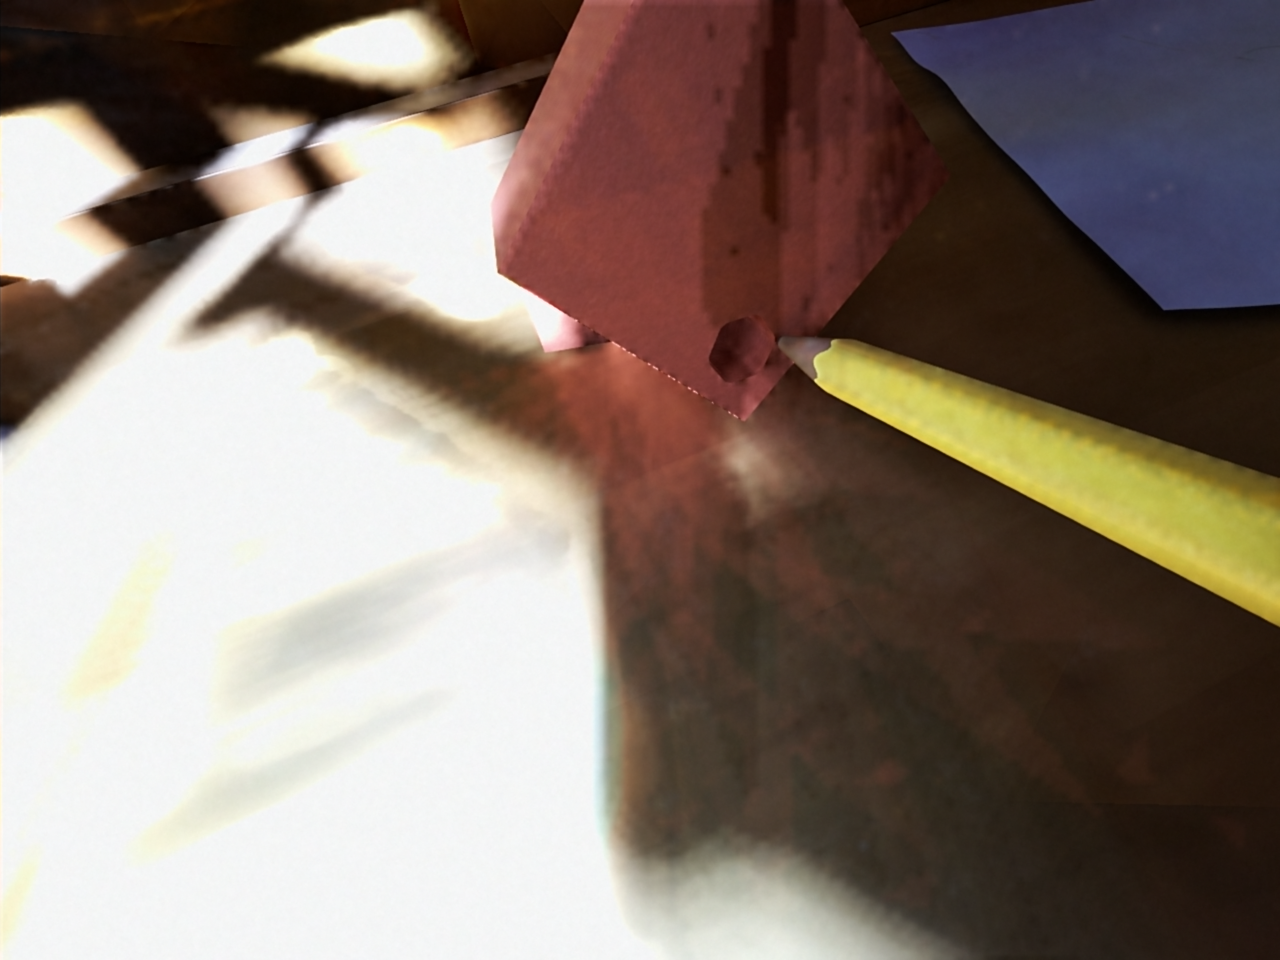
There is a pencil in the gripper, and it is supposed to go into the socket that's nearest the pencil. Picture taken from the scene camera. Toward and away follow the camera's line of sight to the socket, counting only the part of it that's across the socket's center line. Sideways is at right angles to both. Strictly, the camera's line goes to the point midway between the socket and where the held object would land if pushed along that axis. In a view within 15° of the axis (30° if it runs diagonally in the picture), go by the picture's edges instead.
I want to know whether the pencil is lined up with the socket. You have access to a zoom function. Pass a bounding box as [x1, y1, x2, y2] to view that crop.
[650, 260, 870, 480]
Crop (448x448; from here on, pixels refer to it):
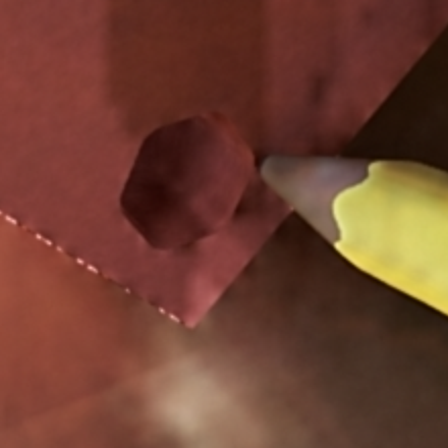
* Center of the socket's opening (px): (187, 183)
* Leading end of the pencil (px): (264, 165)
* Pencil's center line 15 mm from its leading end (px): (373, 211)
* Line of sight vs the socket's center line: 35.2 degrees
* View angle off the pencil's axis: 32.3 degrees
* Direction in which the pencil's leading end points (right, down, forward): [-0.24, -0.47, 0.85]
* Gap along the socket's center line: 1 mm
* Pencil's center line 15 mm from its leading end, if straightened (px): (369, 244)
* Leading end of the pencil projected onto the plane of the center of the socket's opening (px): (258, 160)
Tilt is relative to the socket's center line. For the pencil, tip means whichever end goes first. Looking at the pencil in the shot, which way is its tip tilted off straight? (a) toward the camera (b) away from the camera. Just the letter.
b
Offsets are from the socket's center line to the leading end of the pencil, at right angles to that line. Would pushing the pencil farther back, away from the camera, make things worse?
Yes
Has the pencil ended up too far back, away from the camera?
Yes
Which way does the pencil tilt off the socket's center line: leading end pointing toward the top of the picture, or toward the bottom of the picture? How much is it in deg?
Down, 6.7 degrees
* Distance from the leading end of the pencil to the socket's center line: 6 mm
